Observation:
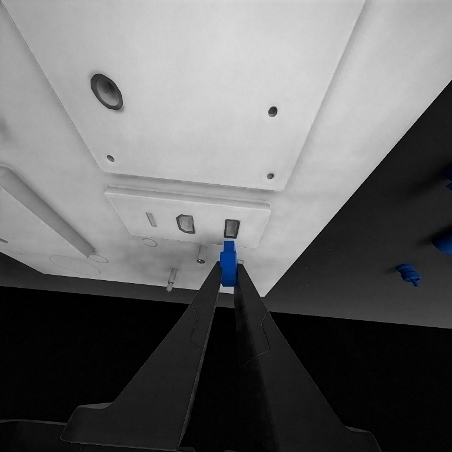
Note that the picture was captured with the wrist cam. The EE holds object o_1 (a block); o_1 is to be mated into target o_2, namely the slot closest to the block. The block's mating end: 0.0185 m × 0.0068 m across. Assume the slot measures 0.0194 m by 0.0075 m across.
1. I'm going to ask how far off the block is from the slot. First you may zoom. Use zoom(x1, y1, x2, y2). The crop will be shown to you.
zoom(180, 210, 280, 310)
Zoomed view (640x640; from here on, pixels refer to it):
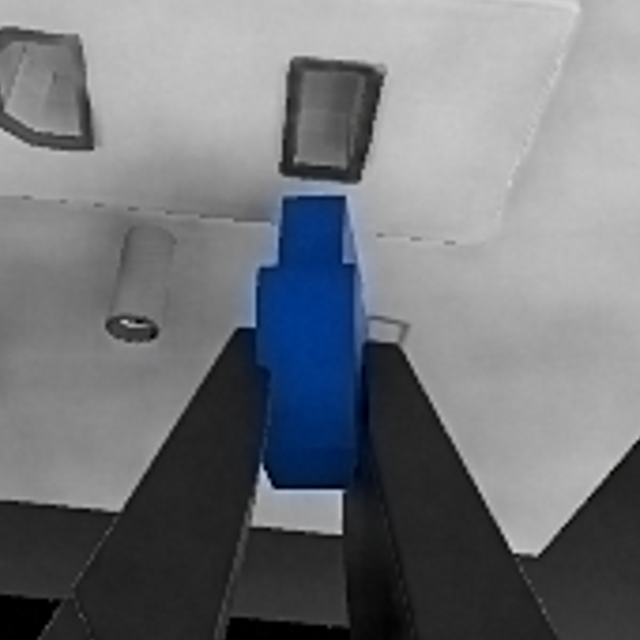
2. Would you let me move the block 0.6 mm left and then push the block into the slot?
No. Turn the block 13.1° clockwise, as seen from its back end. Then make that move, and guide it straight in.
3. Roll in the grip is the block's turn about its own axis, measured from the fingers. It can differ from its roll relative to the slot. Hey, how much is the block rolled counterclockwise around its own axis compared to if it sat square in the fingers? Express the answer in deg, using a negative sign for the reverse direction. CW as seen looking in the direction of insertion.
14.5
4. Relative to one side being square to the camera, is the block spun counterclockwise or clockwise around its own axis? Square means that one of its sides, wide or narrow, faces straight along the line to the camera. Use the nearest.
Counterclockwise
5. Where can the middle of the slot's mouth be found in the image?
(328, 124)
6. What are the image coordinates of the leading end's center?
(325, 244)
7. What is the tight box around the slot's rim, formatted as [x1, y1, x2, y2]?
[293, 70, 368, 173]
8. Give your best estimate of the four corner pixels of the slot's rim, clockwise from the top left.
(305, 70), (368, 77), (349, 173), (293, 167)
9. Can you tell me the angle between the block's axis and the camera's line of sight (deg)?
55.8°
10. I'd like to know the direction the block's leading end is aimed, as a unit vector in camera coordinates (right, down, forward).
[0.07, -0.74, 0.67]
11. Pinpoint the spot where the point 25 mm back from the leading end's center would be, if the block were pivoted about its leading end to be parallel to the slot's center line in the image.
(310, 461)
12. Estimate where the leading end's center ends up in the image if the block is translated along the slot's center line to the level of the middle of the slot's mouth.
(333, 122)
